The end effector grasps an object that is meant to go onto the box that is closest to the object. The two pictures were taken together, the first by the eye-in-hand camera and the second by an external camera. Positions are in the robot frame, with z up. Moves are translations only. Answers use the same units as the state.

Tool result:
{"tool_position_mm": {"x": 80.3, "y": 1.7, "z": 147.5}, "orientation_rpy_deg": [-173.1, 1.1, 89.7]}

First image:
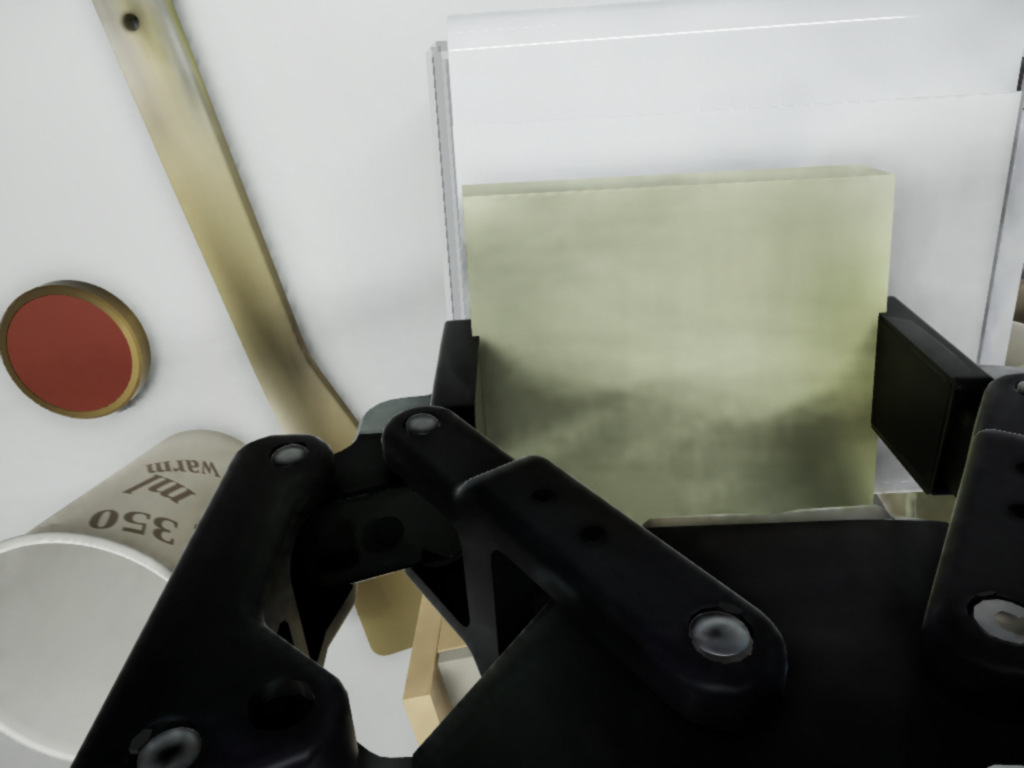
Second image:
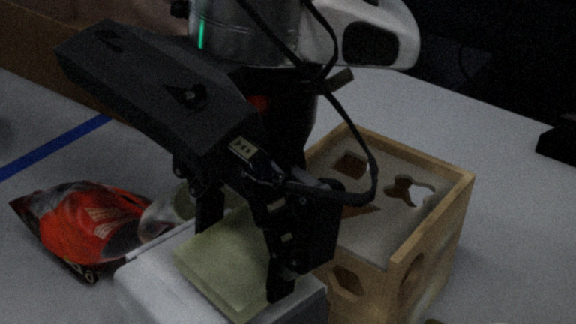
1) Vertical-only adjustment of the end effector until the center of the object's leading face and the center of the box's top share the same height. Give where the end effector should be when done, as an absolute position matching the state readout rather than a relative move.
{"x": 80.3, "y": 1.7, "z": 133.1}
